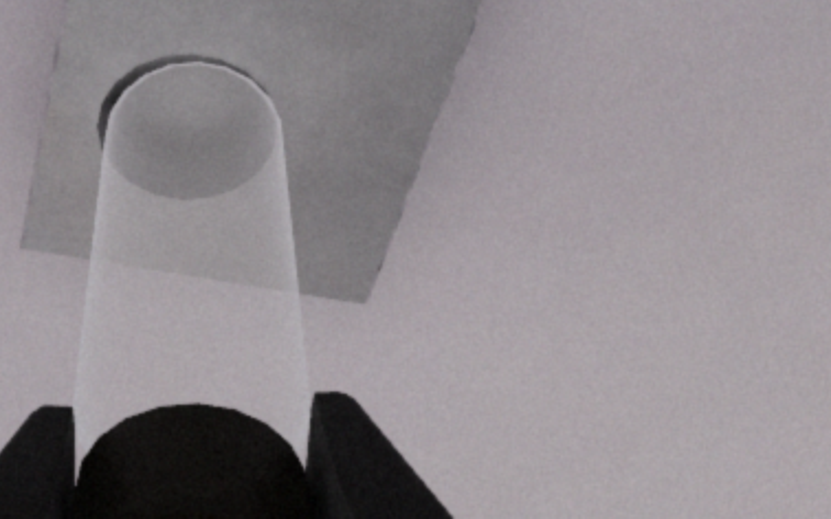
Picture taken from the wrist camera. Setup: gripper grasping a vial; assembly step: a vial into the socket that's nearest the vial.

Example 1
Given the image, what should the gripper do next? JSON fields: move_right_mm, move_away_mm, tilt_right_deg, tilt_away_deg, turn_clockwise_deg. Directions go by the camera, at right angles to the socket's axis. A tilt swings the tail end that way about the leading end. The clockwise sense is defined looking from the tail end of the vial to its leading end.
{"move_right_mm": -0.8, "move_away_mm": 0.7, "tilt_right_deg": 0, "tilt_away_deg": 6, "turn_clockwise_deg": 0}
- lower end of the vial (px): [194, 134]
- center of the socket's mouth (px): [187, 129]
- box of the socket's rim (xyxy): [97, 54, 277, 199]
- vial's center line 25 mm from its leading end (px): [193, 258]
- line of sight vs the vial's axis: 30.8 degrees
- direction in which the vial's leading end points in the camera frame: [-0.01, -0.48, 0.88]
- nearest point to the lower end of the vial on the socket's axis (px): [187, 139]
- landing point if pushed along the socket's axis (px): [194, 125]
